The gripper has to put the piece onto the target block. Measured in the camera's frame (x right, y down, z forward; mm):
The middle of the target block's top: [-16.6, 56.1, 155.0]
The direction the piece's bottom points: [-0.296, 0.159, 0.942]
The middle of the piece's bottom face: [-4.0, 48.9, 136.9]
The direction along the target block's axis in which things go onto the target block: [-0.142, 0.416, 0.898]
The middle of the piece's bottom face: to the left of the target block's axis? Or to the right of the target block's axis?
Right
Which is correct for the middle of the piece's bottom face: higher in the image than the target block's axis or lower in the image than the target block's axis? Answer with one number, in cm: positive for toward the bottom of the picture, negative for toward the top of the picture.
0.1
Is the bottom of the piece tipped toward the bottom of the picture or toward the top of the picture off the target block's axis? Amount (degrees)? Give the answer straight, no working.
Up, 15°
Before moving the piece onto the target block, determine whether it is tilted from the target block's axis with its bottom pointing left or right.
Left
